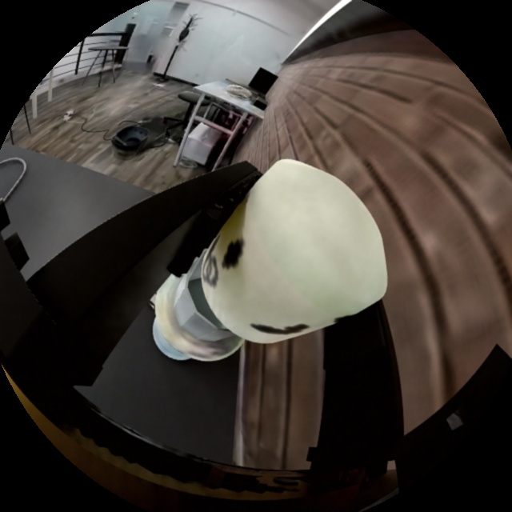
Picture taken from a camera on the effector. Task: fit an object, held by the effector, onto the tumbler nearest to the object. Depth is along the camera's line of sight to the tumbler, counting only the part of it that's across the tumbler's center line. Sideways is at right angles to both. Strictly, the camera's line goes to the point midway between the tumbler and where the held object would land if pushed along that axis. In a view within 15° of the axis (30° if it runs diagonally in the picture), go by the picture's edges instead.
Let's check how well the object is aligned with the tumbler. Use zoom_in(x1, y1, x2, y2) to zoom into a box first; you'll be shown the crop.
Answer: zoom_in(60, 190, 340, 470)
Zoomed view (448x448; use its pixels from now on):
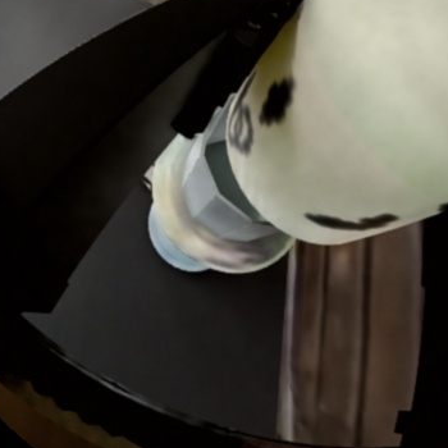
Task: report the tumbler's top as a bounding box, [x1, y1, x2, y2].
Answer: [201, 89, 336, 227]
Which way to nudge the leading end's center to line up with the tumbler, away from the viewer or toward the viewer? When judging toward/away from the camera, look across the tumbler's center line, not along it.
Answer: toward
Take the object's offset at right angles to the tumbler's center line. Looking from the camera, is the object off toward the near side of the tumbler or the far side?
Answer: Far side
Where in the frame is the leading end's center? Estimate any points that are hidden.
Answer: [322, 145]
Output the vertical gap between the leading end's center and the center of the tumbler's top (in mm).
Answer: 23.1 mm
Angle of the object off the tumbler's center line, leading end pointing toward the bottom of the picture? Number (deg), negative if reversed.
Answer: 0.4
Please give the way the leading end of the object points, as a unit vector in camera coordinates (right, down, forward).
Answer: [-0.50, 0.48, 0.72]
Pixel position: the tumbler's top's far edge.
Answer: [319, 120]
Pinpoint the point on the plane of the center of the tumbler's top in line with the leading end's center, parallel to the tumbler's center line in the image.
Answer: [291, 167]
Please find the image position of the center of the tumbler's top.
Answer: [274, 153]
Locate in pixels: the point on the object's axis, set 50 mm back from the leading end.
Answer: [438, 57]
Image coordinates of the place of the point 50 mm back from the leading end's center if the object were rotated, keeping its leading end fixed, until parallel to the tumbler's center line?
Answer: [438, 59]
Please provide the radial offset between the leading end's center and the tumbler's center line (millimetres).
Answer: 8.5 mm
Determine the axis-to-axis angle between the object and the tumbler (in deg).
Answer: 0.5°
